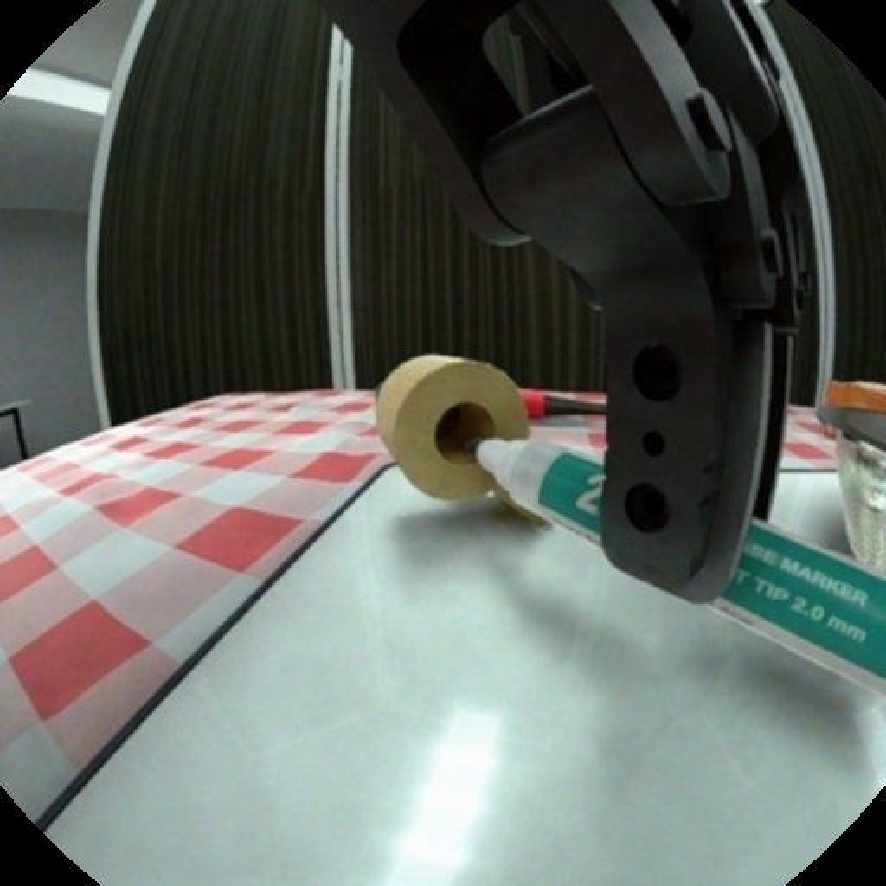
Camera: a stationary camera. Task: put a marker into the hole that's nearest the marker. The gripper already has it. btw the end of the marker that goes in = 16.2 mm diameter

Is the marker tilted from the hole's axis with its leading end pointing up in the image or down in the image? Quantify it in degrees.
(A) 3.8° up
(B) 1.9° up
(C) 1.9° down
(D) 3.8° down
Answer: B
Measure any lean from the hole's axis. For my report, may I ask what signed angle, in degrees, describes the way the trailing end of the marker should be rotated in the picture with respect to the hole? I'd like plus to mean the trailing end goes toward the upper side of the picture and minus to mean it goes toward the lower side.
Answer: +1.9°
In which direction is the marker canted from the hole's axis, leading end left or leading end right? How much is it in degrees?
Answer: 14.0° left
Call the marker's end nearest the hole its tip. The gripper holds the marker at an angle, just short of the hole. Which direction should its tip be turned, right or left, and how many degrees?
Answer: Right, 14.0 degrees
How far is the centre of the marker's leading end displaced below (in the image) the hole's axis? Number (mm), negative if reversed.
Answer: 2.4
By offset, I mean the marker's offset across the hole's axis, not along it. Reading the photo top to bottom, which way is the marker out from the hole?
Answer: Toward the bottom
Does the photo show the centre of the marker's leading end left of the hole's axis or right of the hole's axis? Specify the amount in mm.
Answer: 0.3 mm right
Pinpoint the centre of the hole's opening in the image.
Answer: (465, 434)
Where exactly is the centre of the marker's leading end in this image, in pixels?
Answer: (467, 443)
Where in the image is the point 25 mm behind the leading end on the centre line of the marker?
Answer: (529, 470)
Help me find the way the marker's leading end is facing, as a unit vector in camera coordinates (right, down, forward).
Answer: [-0.53, -0.26, 0.81]
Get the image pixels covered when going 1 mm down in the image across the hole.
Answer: 3.4
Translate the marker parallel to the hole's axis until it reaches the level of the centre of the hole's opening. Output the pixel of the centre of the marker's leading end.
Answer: (466, 442)
